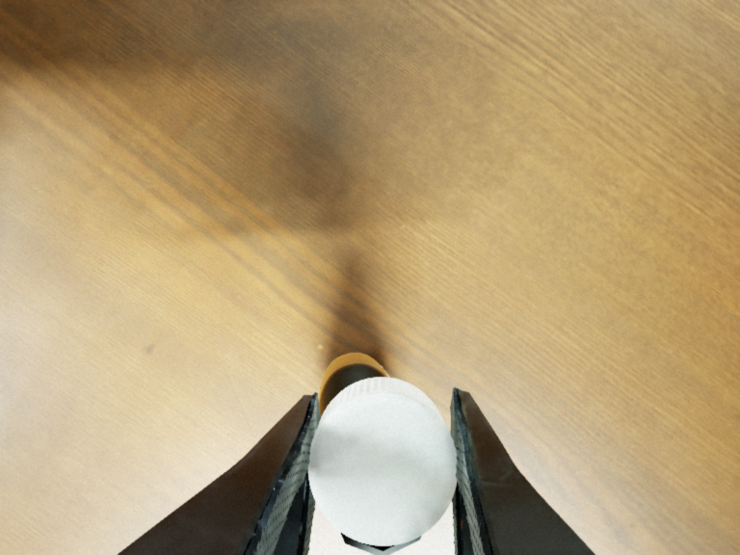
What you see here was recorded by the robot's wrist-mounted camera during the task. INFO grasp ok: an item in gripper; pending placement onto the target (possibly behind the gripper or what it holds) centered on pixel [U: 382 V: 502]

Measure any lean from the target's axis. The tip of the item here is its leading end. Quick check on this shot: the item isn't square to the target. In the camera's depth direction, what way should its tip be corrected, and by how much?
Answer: Toward the camera, 2°
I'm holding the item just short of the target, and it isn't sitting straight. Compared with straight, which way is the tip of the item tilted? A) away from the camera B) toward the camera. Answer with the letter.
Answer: A
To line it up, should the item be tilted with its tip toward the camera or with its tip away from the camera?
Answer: Tilt it 2° with its tip toward the camera.
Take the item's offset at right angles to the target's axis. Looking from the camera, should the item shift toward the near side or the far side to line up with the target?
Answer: Far side
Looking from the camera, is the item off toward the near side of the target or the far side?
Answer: Near side
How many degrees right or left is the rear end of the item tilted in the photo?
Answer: 5° left.
